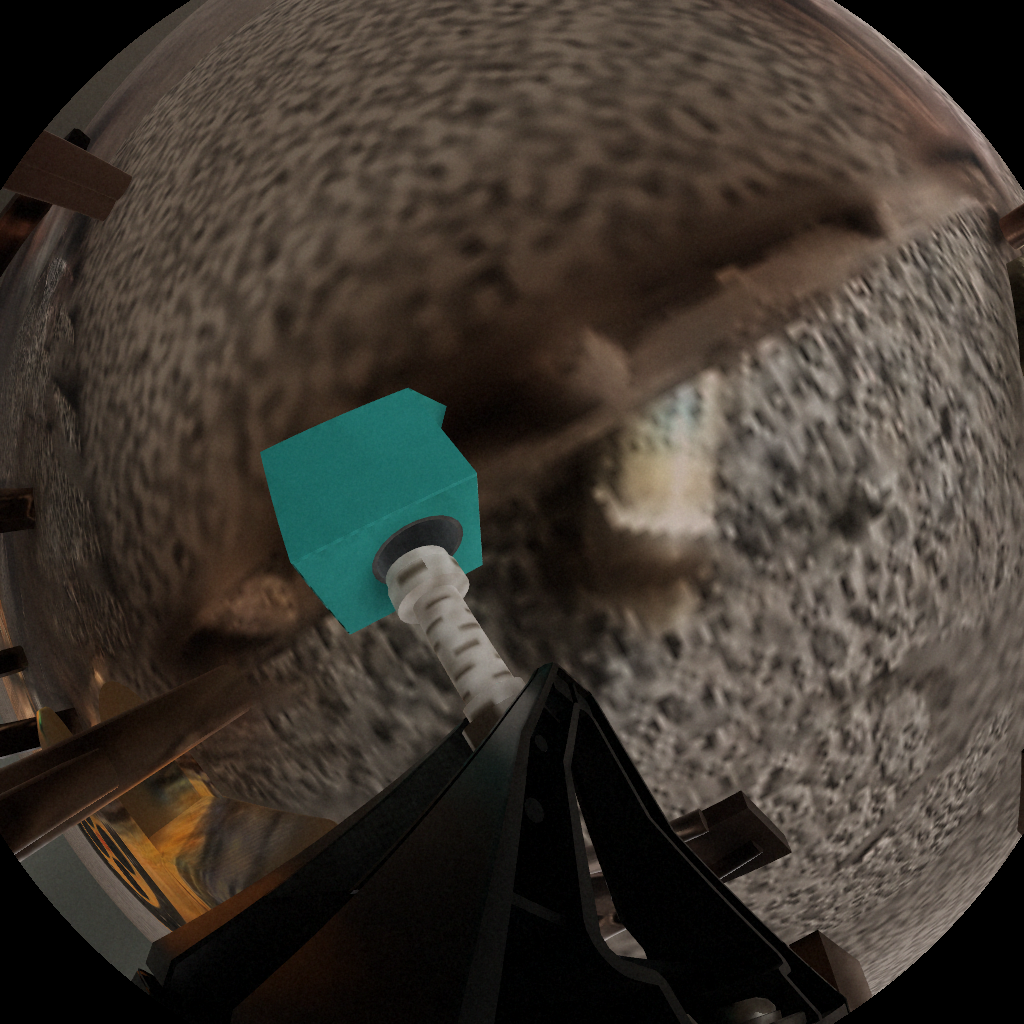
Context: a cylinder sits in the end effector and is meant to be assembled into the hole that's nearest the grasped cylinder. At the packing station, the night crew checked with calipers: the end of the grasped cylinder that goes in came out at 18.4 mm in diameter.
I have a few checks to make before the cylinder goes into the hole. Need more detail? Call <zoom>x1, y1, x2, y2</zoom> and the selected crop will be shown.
<zoom>290, 490, 620, 820</zoom>
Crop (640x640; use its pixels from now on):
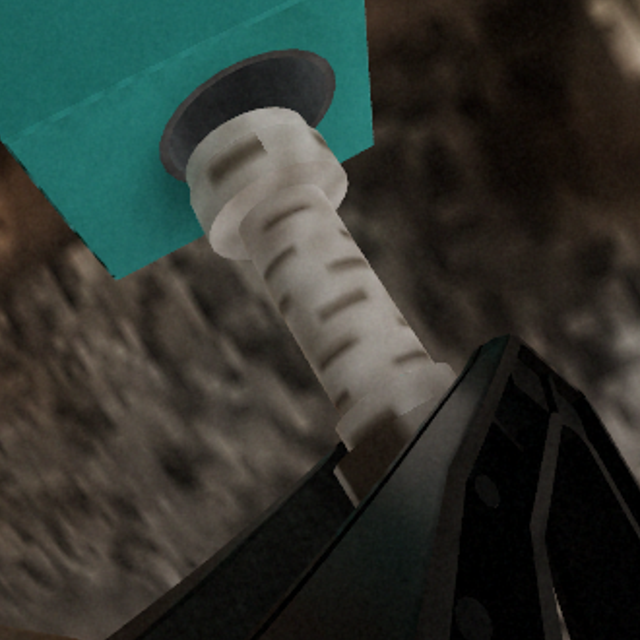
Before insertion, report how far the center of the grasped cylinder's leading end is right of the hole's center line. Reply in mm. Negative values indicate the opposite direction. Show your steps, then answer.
Leading end at [245, 152], hole at [250, 121]
Gap along the axis ≈ 4.4 mm
Pushed straight in, it lands at [231, 126]
Its miss has a component of 19.2 px left
Scale that way ≈ 7.63 px/mm
Offset = 19.2 / 7.63 = 2.5 mm
Answer: -2.5
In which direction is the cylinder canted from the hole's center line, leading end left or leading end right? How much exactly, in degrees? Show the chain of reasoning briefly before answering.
Leading end at [245, 152]
30 mm back along its center line: [362, 350]
If it were straight, that would be at [369, 350]
The difference has a component of 5.3 px left
At about 9.0 px/mm, that's 5.3 / 9.0 = 0.6 mm
Its rear end leans asin(0.6 / 30) = 1° that way, so its leading end points right
Answer: Right, 1°
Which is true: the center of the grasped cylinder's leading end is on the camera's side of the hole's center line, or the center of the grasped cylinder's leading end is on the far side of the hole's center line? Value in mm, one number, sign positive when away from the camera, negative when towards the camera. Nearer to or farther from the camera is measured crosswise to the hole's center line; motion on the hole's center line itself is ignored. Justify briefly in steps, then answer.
Leading end at [245, 152], hole at [250, 121]
Gap along the axis ≈ 4.4 mm
Pushed straight in, it lands at [231, 126]
Its miss has a component of 5.0 px towards the camera
Scale that way ≈ 4.13 px/mm
Offset = 5.0 / 4.13 = 1.2 mm
Answer: -1.2
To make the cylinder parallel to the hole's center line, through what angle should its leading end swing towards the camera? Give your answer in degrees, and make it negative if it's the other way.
+3
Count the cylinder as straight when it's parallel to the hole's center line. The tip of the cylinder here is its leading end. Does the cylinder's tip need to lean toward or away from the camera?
It needs to lean toward the camera.
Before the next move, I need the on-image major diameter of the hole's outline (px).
176 px
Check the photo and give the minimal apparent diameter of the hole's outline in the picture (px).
96 px
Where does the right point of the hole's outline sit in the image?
[325, 76]
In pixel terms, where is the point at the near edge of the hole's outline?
[224, 75]
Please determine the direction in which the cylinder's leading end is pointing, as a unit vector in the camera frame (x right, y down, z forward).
[-0.53, -0.66, 0.54]
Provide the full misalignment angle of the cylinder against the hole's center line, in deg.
3°
